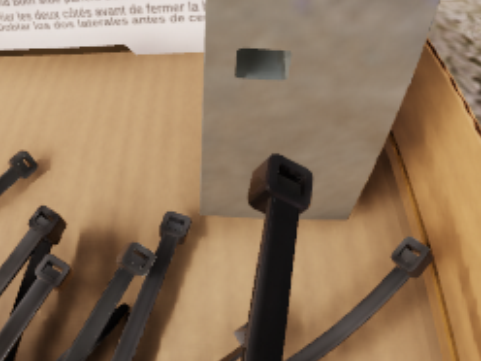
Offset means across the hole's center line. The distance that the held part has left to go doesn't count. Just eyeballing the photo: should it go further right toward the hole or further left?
It should go further left.

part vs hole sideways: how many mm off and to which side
2 mm, right

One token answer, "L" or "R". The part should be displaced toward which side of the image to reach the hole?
L

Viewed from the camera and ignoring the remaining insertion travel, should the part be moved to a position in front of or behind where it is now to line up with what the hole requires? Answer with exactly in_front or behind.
behind

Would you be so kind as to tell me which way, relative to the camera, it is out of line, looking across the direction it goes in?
Toward the camera

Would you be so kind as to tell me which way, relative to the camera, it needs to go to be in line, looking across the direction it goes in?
Away from the camera

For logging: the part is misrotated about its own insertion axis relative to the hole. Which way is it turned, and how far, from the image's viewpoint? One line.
clockwise 26 degrees

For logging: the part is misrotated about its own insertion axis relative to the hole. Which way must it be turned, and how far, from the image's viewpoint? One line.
counterclockwise 26 degrees

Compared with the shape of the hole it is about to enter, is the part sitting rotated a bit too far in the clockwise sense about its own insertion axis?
Yes
